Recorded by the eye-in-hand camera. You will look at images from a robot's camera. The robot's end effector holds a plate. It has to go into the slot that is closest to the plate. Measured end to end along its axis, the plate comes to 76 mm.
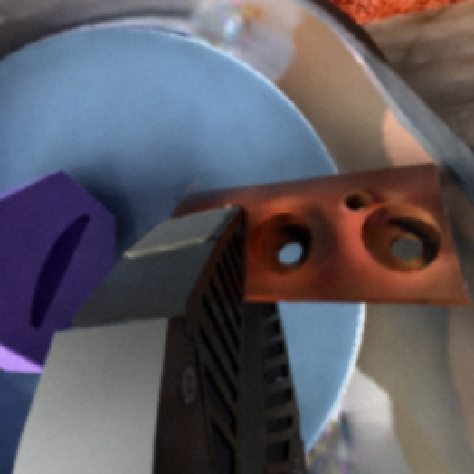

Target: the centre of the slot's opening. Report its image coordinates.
(58, 260)

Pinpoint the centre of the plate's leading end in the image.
(170, 236)

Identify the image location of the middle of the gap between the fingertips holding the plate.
(211, 234)

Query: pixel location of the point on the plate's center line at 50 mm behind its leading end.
(333, 226)

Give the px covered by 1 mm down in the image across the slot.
3.4

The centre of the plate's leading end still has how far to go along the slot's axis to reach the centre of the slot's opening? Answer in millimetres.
31 mm

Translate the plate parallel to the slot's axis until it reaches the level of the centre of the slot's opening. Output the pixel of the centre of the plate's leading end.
(101, 248)

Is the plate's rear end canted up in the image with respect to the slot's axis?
no

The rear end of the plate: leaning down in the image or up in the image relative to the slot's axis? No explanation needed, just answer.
down

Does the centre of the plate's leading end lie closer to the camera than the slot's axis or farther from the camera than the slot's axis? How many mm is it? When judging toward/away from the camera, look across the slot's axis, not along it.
farther, 18 mm

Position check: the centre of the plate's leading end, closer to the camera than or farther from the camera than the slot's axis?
farther

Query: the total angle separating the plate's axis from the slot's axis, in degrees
6°

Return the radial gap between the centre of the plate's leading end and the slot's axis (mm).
18 mm
